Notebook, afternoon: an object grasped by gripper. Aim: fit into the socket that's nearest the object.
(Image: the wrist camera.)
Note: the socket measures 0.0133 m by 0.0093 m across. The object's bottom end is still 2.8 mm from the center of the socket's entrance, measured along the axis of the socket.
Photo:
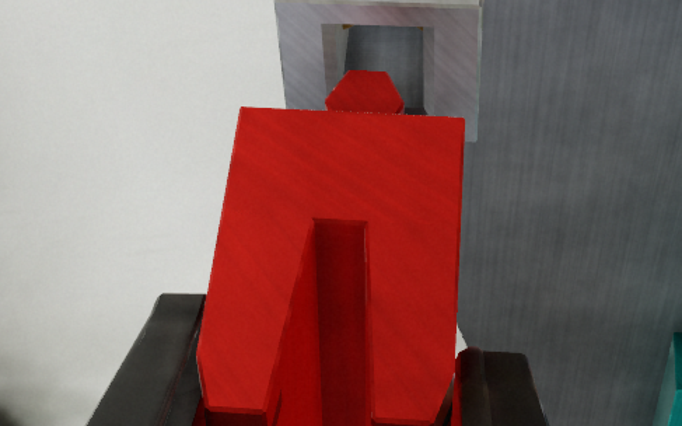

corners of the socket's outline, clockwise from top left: (326,27), (429,30), (428,120), (333,116)
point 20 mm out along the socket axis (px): (363,229)

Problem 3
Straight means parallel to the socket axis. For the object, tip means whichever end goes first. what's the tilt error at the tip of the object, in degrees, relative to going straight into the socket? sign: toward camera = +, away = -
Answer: -5°

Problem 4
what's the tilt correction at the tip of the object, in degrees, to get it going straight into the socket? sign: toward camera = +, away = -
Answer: +5°

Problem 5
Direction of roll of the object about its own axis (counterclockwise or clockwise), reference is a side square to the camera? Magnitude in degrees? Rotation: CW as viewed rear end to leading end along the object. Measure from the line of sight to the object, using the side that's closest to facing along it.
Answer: 4° counterclockwise
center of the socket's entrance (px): (379,75)
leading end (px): (367,109)

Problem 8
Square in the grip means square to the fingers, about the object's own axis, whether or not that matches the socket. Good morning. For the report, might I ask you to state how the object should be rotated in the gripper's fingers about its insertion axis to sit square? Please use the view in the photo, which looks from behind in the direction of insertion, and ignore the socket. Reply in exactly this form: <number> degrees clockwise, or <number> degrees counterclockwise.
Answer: 2 degrees clockwise

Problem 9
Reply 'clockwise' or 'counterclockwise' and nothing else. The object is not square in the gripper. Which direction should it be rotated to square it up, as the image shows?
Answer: clockwise
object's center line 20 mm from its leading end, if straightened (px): (351,266)
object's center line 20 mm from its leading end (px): (353,256)
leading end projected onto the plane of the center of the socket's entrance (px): (369,88)

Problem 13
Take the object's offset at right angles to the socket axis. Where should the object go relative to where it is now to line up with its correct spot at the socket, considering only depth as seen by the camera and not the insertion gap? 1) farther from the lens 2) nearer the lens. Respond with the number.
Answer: 2

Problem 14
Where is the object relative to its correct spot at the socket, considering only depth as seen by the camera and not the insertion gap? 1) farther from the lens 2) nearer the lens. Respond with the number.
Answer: 1
